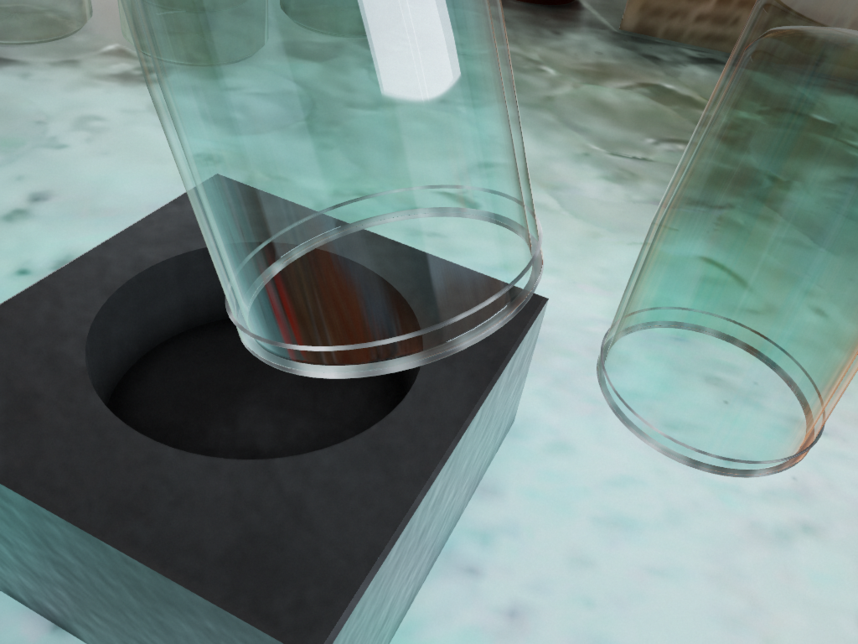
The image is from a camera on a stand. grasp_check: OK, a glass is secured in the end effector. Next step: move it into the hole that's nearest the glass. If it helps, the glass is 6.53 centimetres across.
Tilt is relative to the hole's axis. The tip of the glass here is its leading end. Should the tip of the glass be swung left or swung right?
It should be swung left.
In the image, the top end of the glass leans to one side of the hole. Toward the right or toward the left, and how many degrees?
Toward the left, 18°
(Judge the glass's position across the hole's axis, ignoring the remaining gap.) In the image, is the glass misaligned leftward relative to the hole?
No
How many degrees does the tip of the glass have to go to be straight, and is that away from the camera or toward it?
8°, away from the camera
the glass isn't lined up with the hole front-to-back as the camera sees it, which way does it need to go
forward, toward the camera
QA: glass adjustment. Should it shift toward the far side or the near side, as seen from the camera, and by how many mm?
Near side, 4.4 mm
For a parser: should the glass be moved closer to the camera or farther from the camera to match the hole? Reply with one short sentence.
It should be moved closer to the camera.
